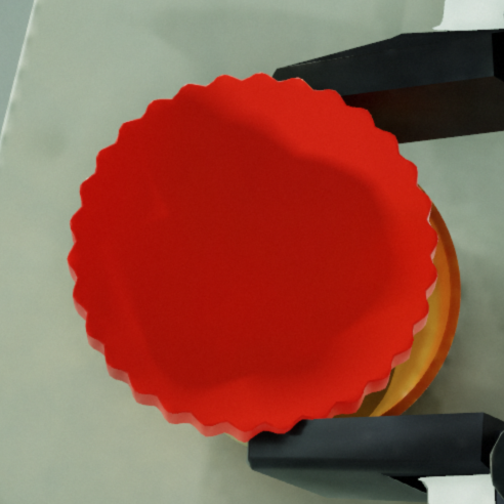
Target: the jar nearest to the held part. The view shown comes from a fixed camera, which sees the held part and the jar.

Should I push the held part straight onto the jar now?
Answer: Not yet. Tilt the held part's top 3 degrees toward the bottom of the picture, pivoting on its lower end. Move the held part 7 mm right and 2 mm toward the bottom of the picture. Then slide it straight on.
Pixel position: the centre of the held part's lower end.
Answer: (252, 262)
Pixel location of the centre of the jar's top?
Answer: (300, 288)
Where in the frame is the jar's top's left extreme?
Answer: (138, 287)
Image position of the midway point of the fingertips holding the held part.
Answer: (279, 287)
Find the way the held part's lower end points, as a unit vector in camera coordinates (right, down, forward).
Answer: [0.00, 0.28, 0.96]
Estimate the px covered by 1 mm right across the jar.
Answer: 7.1
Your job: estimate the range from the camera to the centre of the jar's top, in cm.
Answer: 35.7 cm
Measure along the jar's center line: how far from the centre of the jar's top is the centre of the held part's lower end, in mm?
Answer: Hard to tell when looking along the axis: probably 0 to 34 mm. A look from the side would help.
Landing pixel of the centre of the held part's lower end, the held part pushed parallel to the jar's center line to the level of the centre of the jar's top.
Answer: (252, 274)
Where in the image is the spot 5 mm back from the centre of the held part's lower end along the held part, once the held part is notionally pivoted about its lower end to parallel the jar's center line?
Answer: (253, 255)
